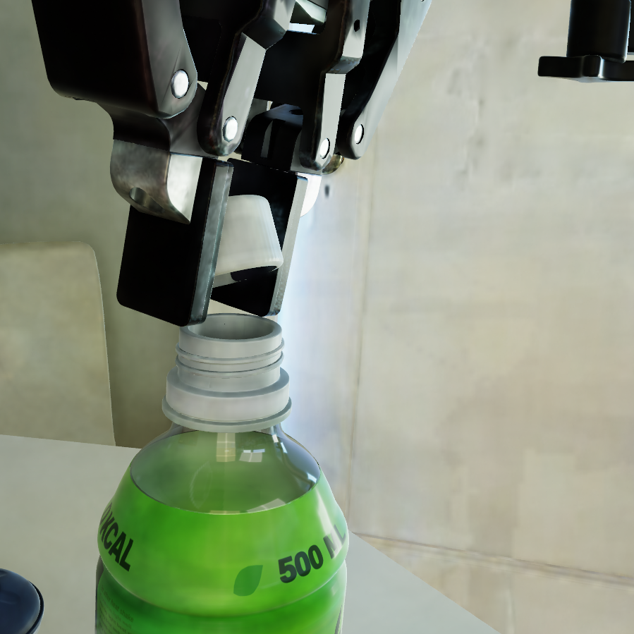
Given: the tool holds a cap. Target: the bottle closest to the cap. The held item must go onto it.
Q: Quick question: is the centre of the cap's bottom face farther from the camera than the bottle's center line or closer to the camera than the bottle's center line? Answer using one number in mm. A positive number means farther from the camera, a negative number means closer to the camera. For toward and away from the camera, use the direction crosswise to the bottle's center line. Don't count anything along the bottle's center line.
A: 1.0
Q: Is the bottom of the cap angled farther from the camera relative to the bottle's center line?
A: no
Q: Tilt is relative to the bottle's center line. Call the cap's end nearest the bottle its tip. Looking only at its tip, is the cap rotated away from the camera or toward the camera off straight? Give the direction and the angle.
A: Toward the camera, 19°
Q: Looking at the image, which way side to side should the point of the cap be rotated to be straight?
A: Left
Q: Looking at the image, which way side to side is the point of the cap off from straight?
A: Right
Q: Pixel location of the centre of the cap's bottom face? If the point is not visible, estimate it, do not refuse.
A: (225, 279)
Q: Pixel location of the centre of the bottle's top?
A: (231, 326)
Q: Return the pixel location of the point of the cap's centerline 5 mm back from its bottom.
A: (220, 259)
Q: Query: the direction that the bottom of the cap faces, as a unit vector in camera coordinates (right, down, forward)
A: [0.24, 0.97, -0.04]
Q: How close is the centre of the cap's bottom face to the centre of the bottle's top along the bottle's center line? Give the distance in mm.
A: 11.5 mm
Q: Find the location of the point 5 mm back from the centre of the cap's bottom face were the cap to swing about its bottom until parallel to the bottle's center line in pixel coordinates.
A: (225, 259)
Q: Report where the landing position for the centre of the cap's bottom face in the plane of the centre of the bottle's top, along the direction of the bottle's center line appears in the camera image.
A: (223, 324)
